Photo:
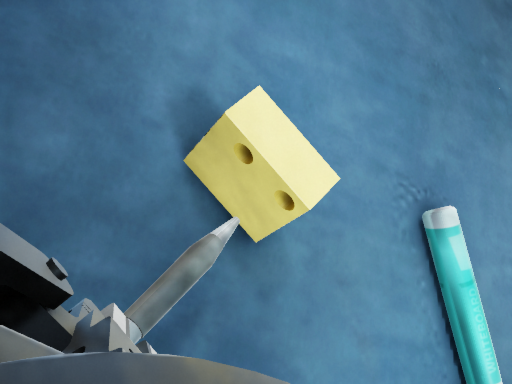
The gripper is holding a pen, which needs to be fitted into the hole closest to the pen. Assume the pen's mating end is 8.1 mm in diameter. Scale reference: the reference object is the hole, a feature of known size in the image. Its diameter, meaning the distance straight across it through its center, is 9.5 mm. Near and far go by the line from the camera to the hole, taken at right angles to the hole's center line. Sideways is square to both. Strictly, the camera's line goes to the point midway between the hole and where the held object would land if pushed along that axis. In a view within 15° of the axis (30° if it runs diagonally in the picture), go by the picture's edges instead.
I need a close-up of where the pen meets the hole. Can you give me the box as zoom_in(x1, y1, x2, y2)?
zoom_in(160, 120, 340, 300)
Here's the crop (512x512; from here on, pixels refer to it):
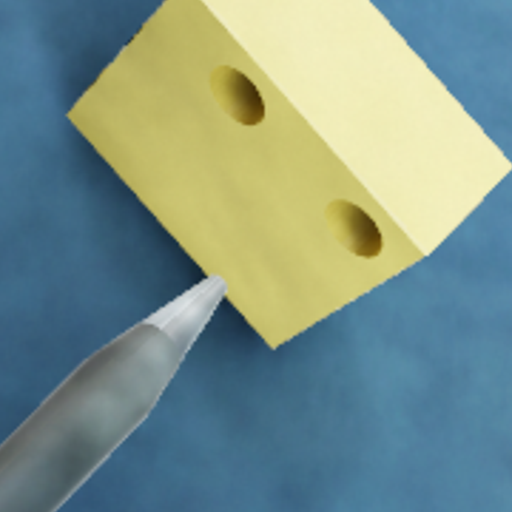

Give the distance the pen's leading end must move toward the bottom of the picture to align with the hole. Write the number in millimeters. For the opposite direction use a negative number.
7.0

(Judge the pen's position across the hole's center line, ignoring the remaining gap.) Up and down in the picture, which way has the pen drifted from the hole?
Up

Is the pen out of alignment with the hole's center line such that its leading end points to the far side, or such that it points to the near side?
Far side

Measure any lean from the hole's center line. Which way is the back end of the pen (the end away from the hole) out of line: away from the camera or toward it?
Toward it

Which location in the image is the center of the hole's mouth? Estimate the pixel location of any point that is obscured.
[353, 228]

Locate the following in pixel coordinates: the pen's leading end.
[218, 283]

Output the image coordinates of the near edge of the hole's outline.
[368, 214]

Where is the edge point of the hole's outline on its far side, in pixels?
[339, 242]

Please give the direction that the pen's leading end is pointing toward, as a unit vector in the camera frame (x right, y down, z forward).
[0.55, -0.55, 0.63]

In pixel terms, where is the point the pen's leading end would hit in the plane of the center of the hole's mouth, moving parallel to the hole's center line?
[324, 183]
